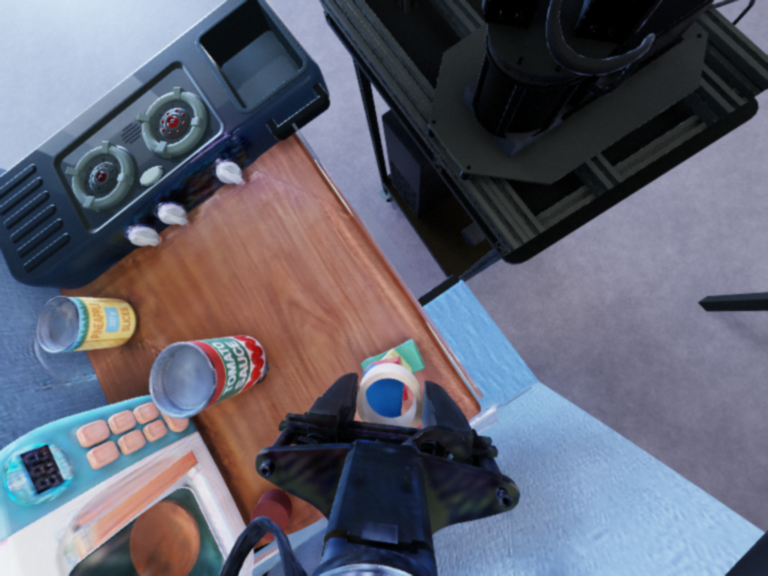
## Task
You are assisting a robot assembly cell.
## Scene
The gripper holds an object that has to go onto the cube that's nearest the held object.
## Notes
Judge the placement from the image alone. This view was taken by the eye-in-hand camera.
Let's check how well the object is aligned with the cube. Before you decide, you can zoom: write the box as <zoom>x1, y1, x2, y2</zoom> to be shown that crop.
<zoom>320, 330, 440, 450</zoom>
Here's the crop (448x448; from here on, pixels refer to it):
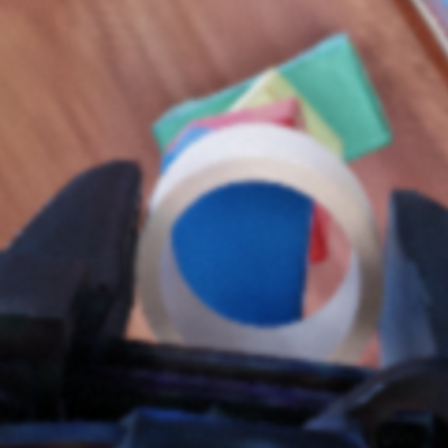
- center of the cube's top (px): (229, 249)
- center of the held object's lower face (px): (261, 236)
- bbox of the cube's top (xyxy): [143, 154, 315, 349]
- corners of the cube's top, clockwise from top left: (161, 154), (315, 175), (299, 349), (143, 324)
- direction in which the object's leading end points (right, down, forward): [0.05, -0.04, 1.00]
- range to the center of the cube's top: 18.7 cm
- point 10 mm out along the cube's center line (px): (222, 268)
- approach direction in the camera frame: [0.12, 0.11, 0.99]
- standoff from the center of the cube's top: 6.7 mm
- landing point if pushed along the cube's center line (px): (265, 225)

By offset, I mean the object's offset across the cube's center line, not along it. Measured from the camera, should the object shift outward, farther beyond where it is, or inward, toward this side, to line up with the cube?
Outward

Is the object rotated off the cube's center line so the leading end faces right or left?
left

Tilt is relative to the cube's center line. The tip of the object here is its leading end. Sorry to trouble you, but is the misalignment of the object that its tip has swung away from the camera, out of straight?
No

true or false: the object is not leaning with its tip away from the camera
true
